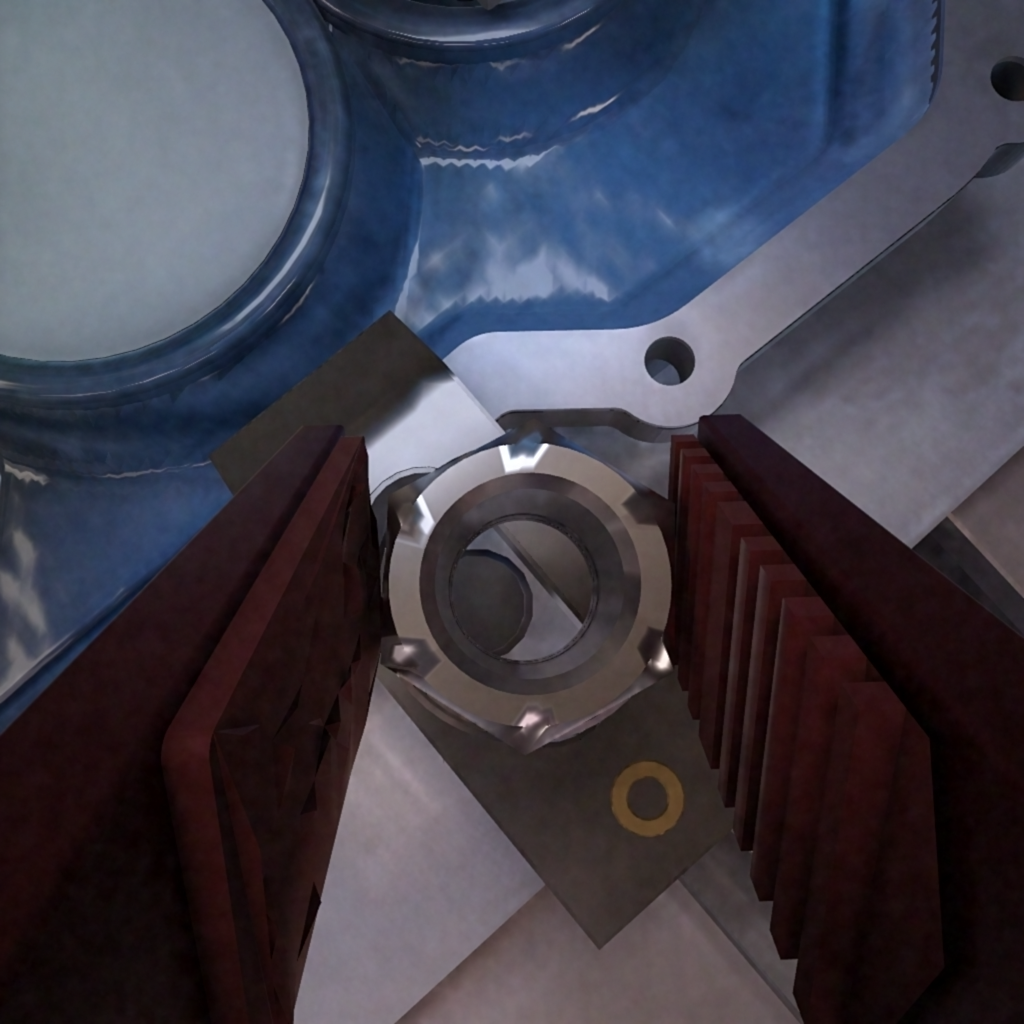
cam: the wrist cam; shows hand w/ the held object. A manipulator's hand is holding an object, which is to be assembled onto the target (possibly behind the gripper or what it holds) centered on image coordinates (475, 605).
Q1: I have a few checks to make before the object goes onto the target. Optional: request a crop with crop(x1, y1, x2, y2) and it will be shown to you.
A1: crop(330, 420, 720, 810)
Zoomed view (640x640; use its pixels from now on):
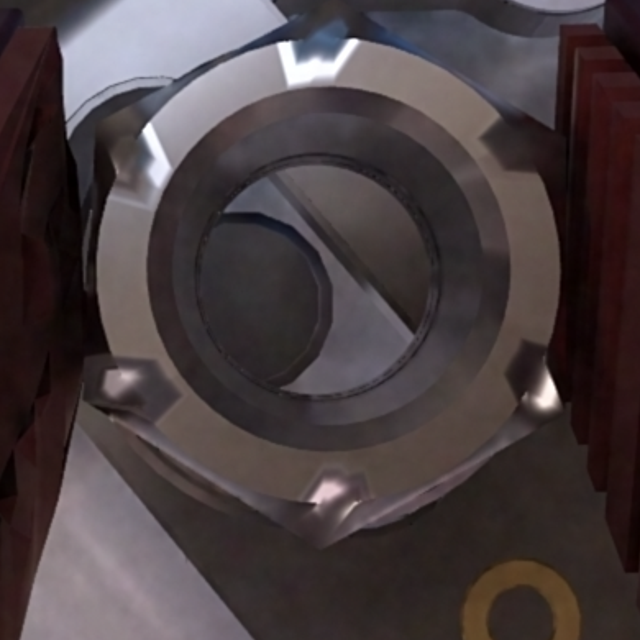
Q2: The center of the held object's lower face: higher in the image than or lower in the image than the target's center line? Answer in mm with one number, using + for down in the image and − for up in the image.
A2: -1.5
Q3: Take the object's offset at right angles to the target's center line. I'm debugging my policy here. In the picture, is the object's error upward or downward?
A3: Upward
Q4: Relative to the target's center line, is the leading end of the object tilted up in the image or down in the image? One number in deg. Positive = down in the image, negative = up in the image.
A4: 0
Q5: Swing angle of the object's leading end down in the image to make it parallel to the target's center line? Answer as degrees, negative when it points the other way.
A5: 0
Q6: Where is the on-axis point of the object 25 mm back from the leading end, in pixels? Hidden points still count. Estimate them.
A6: (328, 265)
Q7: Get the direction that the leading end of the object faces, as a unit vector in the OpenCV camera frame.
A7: [-0.01, 0.12, 0.99]
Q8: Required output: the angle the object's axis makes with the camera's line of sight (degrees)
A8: 2 deg
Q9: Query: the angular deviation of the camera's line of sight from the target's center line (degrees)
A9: 2 deg
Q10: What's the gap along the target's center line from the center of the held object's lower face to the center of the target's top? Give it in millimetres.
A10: Can't tell exactly from nearly end-on: probably 10 to 21 mm. A side view would settle it.
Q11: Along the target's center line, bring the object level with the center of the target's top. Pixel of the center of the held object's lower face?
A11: (312, 283)
